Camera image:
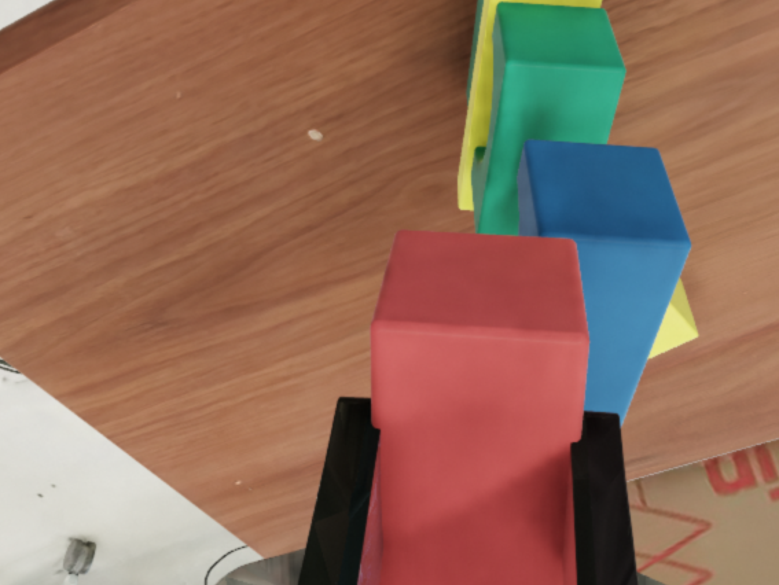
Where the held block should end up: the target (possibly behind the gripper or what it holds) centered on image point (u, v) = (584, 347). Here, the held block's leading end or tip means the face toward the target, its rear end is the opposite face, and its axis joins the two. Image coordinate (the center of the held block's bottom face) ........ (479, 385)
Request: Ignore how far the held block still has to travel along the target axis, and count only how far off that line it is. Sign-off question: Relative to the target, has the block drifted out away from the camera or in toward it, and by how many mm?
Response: In toward the camera, 19.0 mm

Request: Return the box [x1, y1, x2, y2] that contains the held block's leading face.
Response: [395, 226, 576, 526]

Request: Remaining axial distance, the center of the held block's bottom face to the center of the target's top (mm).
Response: 20.9 mm

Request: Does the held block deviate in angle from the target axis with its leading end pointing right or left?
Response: right

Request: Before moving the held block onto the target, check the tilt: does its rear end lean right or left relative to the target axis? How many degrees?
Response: 3° left

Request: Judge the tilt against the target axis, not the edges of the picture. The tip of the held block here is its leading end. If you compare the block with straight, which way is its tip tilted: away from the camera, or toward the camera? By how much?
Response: Away from the camera, 18 degrees

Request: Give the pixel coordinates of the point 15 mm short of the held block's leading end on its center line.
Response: (475, 442)

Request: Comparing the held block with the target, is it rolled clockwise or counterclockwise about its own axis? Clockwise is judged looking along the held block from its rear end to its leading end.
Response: counterclockwise

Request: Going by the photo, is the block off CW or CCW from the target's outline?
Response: It's off 6° CCW.

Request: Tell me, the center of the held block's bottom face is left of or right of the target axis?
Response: left

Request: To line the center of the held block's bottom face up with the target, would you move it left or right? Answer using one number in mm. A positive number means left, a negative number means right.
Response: -20.4

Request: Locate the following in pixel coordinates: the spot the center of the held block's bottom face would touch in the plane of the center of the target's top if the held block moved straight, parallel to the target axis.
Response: (472, 295)

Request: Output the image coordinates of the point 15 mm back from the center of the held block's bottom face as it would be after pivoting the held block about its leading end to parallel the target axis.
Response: (484, 462)

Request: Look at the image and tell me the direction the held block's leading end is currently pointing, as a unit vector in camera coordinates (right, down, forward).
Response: [0.11, -0.37, 0.92]

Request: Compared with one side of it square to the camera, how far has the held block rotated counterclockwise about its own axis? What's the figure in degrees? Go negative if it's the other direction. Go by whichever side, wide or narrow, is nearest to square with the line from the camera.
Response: +1

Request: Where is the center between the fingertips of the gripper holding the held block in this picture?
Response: (474, 442)

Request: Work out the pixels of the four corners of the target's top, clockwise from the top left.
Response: (539, 235), (696, 245), (620, 437), (492, 431)
